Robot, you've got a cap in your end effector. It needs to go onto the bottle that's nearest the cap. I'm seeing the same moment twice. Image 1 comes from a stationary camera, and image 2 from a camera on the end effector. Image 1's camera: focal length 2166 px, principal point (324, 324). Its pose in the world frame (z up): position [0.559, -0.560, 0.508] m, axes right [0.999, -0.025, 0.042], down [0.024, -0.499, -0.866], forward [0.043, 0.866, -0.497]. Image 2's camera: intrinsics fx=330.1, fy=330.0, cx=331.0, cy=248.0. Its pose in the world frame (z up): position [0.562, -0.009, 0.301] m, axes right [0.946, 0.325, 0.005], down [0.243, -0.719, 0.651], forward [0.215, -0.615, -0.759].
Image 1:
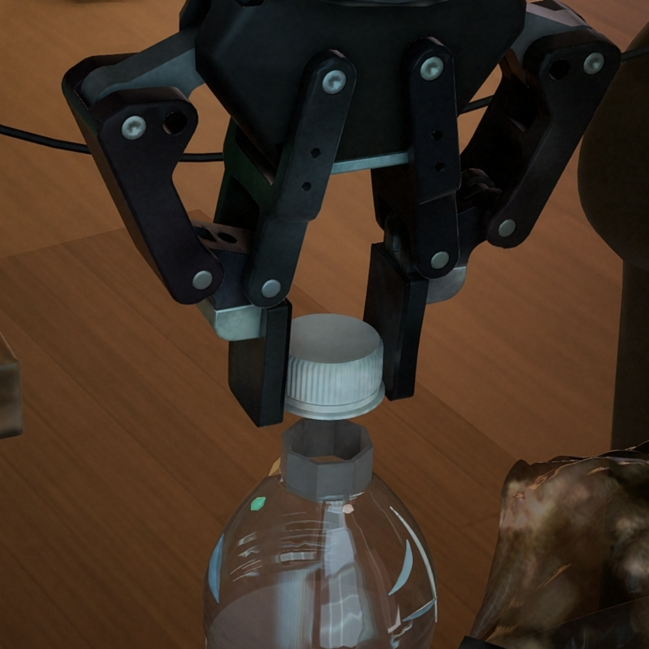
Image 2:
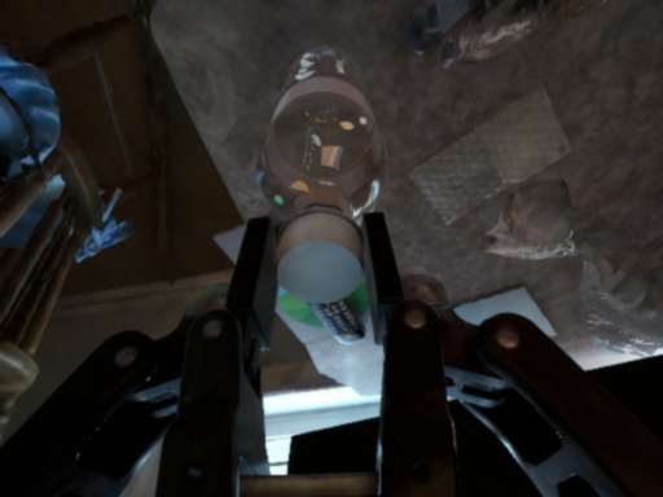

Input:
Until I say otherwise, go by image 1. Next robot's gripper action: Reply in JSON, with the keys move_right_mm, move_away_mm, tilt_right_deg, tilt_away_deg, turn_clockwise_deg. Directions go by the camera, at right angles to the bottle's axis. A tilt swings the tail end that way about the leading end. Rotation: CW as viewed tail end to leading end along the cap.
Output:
{"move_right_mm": 1.0, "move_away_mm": -3.1, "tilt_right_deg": 1, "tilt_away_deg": -1, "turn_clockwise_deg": 0}
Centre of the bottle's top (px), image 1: (327, 439)
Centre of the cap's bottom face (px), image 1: (325, 390)
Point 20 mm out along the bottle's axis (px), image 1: (330, 374)
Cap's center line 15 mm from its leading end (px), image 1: (327, 340)
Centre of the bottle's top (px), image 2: (320, 228)
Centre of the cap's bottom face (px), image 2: (320, 244)
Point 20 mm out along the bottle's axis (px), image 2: (319, 264)
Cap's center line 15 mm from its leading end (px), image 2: (319, 273)
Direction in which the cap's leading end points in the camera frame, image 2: [0.00, -0.63, 0.78]
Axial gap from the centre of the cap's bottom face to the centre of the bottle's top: 13.3 mm
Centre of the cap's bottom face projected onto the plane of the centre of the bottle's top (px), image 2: (321, 221)
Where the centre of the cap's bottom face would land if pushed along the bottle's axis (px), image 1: (323, 433)
